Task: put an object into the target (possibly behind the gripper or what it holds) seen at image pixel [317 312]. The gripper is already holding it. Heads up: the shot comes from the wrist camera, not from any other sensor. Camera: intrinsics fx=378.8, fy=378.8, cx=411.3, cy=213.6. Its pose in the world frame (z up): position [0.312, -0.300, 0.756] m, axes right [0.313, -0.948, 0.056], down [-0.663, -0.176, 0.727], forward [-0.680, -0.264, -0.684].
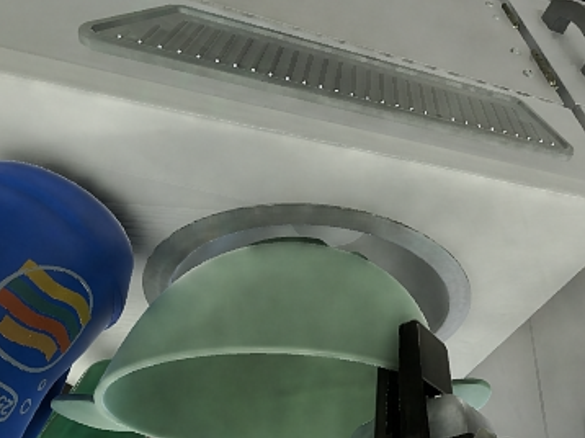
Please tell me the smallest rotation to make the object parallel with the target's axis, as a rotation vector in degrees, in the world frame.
[0, 1, 0]
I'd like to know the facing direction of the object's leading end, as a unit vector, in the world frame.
[0.02, -0.01, -1.00]
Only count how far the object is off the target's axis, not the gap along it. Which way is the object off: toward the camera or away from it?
Toward the camera, 31.0 mm.
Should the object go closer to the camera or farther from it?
Farther
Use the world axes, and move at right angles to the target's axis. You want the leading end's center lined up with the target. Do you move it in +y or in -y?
-y
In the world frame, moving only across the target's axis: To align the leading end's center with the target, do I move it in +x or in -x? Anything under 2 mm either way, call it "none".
-x
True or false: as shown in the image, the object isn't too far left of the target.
False
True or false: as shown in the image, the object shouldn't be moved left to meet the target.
True
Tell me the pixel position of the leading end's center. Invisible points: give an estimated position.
[306, 284]
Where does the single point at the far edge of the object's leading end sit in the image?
[302, 320]
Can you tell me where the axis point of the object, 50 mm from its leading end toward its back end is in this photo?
[287, 397]
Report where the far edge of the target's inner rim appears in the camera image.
[308, 365]
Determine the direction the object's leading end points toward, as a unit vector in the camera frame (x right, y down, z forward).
[-0.05, -0.74, 0.67]
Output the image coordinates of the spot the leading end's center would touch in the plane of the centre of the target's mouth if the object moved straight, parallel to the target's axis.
[307, 279]
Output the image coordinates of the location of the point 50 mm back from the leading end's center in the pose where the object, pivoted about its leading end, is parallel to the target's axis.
[288, 396]
